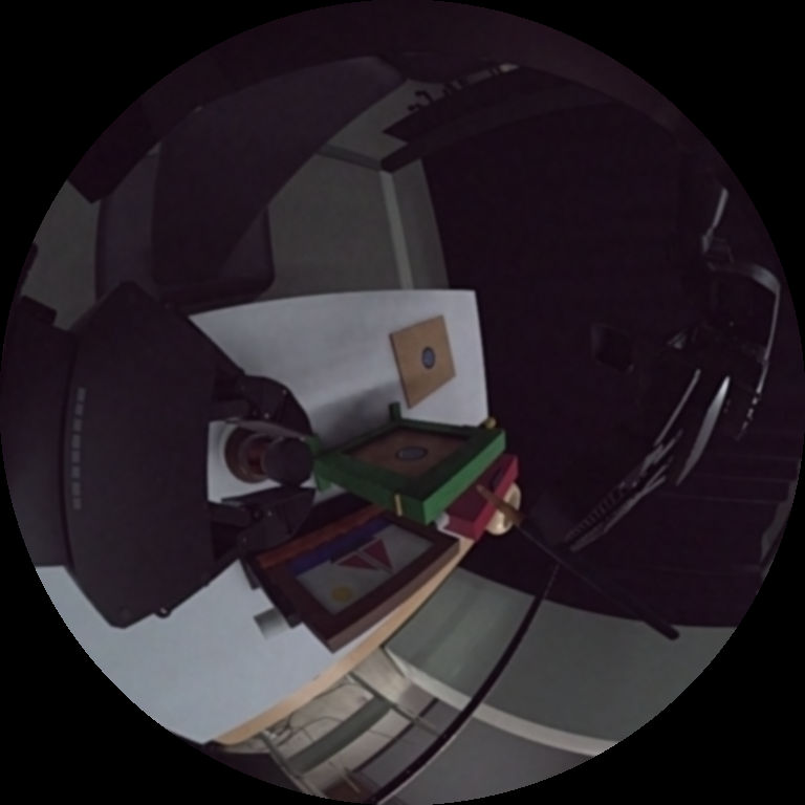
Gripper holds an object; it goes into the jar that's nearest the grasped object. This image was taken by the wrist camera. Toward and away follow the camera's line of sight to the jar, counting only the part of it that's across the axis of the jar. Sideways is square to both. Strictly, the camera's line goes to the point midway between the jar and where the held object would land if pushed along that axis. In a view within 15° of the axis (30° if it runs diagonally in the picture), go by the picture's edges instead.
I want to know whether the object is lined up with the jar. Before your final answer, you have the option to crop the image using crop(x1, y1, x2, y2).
crop(220, 380, 330, 490)
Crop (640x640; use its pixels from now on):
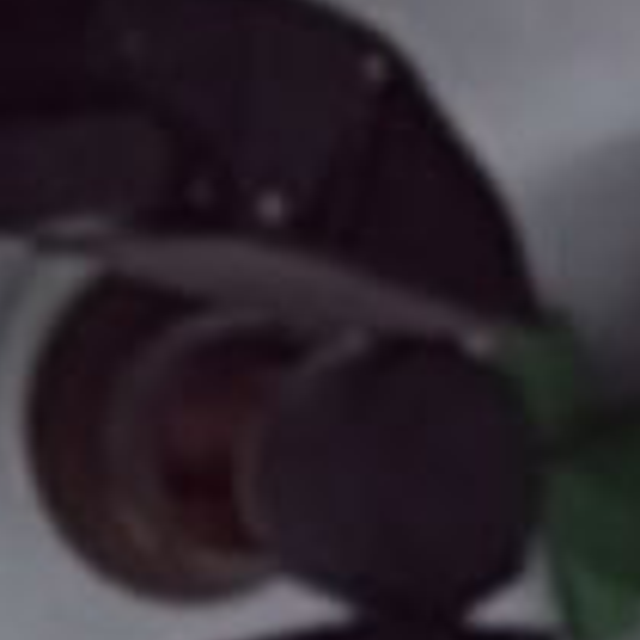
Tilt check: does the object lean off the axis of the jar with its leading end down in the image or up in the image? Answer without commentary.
Down
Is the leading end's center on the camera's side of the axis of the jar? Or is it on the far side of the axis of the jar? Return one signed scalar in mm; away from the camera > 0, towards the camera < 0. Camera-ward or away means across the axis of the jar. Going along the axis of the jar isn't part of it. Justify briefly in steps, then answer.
Leading end at (295, 477), jar at (249, 460)
Gap along the axis ≈ 10.4 mm
Pushed straight in, it lands at (266, 457)
Its miss has a component of 12.6 px away from the camera
Scale that way ≈ 7.12 px/mm
Offset = 12.6 / 7.12 = 1.8 mm
Final answer: +1.8
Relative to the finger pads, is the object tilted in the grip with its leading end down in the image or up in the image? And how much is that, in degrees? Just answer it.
0°
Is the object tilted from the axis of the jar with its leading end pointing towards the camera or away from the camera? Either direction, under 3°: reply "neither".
Towards
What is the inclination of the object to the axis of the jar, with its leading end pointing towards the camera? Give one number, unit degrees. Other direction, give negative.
+8
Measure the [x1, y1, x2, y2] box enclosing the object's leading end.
[231, 394, 355, 559]
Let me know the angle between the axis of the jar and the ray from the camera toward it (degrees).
24°
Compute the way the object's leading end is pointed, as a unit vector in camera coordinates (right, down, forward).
[-0.91, 0.13, 0.40]
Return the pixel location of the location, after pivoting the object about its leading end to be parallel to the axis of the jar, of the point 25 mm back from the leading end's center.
(377, 532)
